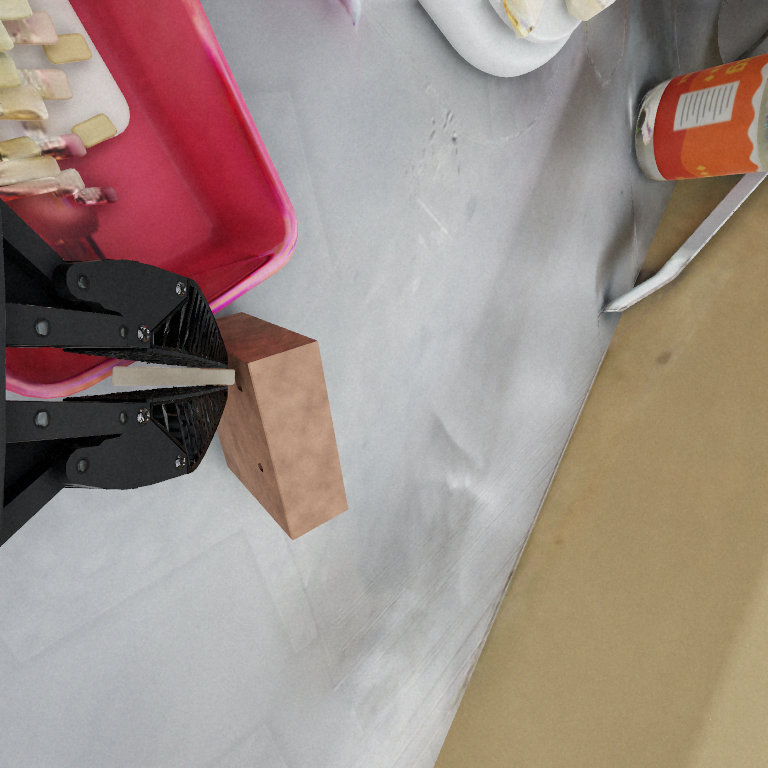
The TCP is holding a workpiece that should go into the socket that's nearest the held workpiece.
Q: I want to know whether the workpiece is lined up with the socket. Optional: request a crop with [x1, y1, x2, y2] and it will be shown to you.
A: [160, 340, 260, 440]
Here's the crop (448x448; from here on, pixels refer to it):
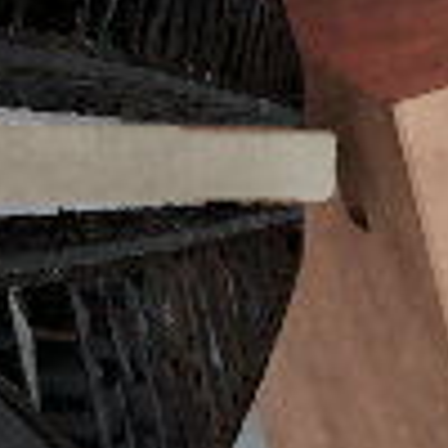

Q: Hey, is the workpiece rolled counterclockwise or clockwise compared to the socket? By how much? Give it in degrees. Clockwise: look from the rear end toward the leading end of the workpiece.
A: Can't tell exactly from this view: probably between 2 degrees counterclockwise and 31 degrees counterclockwise. I'd look again from closer, or from another side.

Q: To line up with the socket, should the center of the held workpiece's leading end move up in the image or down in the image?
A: down

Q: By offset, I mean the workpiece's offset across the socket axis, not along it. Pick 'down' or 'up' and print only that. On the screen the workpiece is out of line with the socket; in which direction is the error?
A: up

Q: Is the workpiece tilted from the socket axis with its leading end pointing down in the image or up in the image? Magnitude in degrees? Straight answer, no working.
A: 19 degrees down

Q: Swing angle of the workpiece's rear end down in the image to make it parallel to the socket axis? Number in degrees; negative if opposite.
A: 19

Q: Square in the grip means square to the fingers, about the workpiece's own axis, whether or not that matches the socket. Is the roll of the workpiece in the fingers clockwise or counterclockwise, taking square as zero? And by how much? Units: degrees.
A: Hard to tell from this view: probably between 24 degrees clockwise and 5 degrees counterclockwise. I'd look again from closer, or from another side.

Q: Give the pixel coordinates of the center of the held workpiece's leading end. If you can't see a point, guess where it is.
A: [331, 165]

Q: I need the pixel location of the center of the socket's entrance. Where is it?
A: [347, 181]

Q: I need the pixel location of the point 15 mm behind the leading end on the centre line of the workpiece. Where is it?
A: [170, 164]

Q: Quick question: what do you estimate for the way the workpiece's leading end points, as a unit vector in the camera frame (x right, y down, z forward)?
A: [0.84, 0.00, 0.55]

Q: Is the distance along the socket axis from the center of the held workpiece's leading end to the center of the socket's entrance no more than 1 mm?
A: yes

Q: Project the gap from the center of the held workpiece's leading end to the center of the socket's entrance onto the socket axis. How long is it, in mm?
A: 0.8 mm

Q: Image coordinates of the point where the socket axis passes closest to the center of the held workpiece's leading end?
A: [339, 183]

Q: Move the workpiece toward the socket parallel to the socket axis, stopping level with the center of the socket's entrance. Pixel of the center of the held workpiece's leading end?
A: [340, 162]
